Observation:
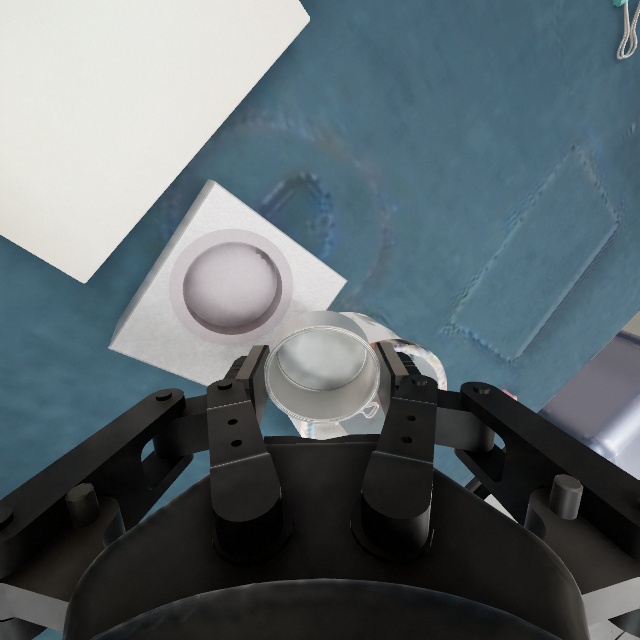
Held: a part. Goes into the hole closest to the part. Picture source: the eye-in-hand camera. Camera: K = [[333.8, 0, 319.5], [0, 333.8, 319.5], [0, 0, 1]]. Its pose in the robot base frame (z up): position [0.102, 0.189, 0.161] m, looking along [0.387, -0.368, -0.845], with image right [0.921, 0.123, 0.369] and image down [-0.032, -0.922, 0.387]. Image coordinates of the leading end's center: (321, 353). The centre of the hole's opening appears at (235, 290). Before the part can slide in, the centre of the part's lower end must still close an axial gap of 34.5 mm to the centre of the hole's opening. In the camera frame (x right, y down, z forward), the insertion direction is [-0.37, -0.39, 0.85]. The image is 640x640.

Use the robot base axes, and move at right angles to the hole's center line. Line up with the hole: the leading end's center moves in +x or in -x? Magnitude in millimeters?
-x, 37 mm
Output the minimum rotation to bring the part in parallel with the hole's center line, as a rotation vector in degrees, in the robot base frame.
[-4, 21, 0]
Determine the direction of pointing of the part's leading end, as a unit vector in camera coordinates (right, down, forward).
[-0.01, -0.43, 0.90]
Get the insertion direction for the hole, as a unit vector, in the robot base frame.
[0.00, 0.00, -1.00]
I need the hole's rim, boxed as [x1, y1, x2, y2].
[182, 241, 282, 334]
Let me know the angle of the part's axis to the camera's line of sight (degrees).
31°
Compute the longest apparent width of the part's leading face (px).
96 px
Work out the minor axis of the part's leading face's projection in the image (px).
82 px
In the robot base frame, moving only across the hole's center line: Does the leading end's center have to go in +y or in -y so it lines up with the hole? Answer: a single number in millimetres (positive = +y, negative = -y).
+21
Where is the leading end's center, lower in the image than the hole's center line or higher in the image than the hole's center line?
lower
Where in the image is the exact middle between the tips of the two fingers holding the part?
(322, 366)
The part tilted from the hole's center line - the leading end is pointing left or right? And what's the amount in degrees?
right, 21°
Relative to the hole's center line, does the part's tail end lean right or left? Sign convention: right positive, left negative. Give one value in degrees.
-21
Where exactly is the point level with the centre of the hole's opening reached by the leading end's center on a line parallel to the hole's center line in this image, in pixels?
(299, 325)
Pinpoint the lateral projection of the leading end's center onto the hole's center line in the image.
(247, 316)
